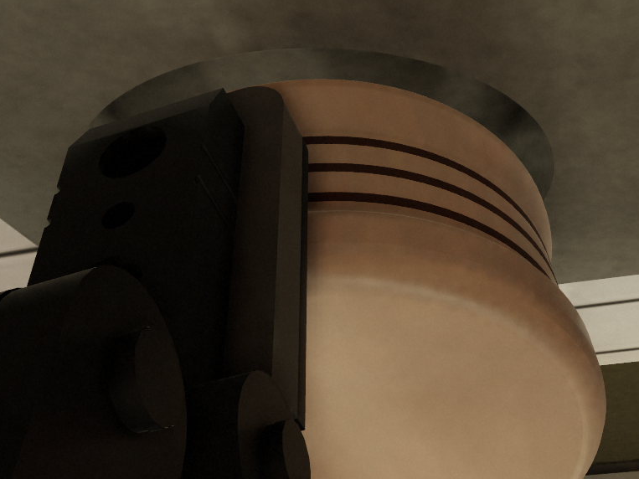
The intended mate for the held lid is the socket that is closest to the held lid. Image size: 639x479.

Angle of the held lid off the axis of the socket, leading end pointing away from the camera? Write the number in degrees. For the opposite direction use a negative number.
20.3
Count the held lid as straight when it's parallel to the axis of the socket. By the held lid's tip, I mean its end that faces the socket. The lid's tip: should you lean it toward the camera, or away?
toward
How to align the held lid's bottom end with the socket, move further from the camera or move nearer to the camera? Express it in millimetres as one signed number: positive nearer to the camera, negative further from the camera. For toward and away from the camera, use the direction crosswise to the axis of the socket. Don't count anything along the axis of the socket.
0.3
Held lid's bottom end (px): (312,273)
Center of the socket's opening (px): (317,188)
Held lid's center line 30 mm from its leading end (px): (325,467)
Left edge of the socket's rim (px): (80,186)
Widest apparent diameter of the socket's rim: 478 px
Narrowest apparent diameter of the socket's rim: 233 px
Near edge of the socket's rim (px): (319,47)
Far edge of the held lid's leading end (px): (315,418)
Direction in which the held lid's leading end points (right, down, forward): [-0.10, -0.63, 0.77]
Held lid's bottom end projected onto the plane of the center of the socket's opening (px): (312,189)
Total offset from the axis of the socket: 0.7 mm
